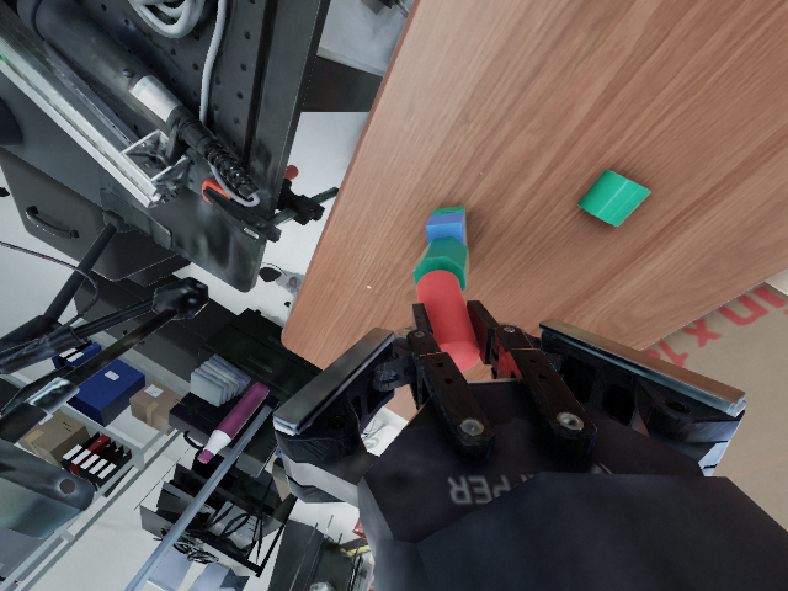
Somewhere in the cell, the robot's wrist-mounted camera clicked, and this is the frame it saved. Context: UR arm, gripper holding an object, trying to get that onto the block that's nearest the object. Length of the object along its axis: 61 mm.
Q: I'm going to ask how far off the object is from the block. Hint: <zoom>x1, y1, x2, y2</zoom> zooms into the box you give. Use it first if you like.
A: <zoom>330, 240, 490, 400</zoom>
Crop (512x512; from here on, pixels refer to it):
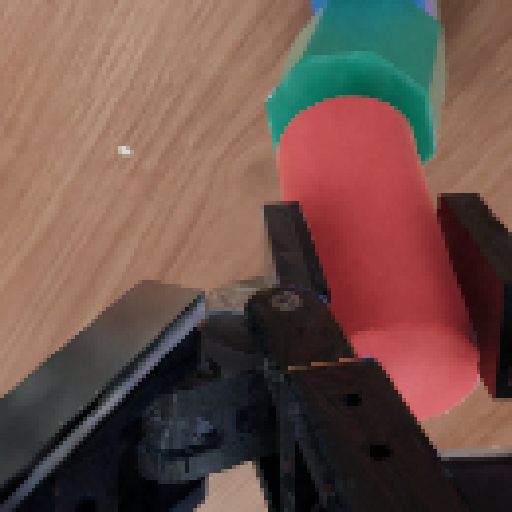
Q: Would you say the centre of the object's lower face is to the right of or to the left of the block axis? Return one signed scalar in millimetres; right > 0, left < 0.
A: 0
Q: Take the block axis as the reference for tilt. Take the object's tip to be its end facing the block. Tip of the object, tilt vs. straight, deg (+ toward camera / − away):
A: 7.3°
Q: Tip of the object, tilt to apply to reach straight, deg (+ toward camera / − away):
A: -7.3°
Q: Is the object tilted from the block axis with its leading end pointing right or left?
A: left
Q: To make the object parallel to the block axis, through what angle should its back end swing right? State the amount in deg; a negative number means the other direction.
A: -18.2
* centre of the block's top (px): (348, 129)
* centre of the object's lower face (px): (344, 148)
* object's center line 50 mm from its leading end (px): (383, 330)
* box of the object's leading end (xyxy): [276, 94, 412, 197]
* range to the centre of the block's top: 20.6 cm
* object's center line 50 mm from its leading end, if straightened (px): (303, 289)
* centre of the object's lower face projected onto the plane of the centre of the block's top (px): (349, 129)
